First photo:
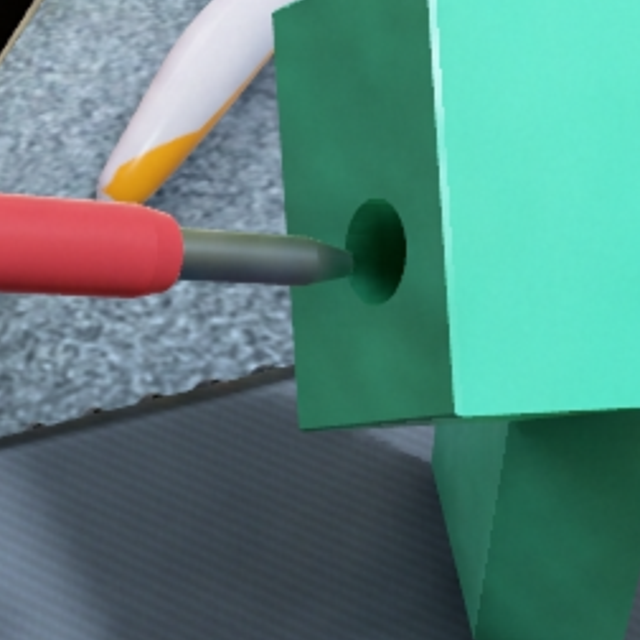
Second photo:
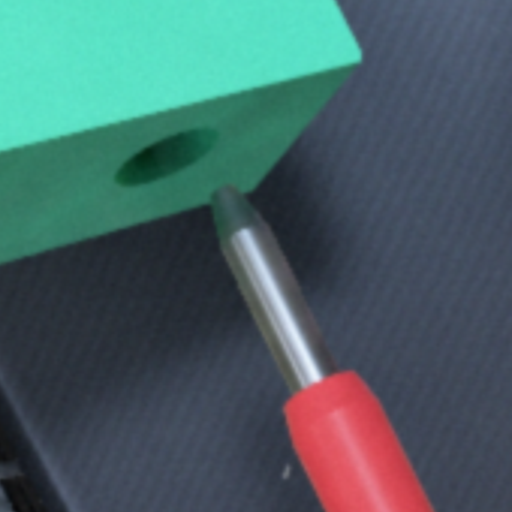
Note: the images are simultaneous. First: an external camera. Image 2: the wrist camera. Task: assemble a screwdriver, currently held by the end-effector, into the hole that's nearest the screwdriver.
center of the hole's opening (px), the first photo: (374, 251)
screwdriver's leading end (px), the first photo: (346, 264)
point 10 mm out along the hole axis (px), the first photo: (266, 251)
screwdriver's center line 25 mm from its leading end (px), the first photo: (57, 246)
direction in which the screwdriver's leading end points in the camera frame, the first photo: [0.83, -0.02, 0.55]
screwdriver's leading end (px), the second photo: (222, 191)
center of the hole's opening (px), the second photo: (167, 157)
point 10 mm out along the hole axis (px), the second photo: (225, 276)
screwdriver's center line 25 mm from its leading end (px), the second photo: (373, 499)
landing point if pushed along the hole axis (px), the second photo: (195, 136)
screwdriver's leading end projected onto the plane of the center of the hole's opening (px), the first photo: (395, 264)
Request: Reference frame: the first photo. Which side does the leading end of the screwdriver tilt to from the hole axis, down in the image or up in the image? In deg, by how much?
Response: down, 2.8°
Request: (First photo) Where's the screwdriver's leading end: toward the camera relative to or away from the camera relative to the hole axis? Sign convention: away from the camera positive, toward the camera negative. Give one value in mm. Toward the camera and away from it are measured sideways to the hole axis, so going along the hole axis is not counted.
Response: -2.8
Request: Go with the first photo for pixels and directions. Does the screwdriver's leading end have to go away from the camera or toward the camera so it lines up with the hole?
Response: away
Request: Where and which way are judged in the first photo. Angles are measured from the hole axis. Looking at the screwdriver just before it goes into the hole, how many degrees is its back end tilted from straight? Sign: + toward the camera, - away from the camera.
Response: +3.6°
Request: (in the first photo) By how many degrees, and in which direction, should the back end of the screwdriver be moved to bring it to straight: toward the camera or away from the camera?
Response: 3.6°, away from the camera
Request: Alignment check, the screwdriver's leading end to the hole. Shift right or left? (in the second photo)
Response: left
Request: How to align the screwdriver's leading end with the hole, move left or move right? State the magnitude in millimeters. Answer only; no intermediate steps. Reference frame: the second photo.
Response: left, 2.5 mm
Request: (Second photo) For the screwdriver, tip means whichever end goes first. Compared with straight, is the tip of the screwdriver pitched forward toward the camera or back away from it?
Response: The tip is pitched back away from the camera.
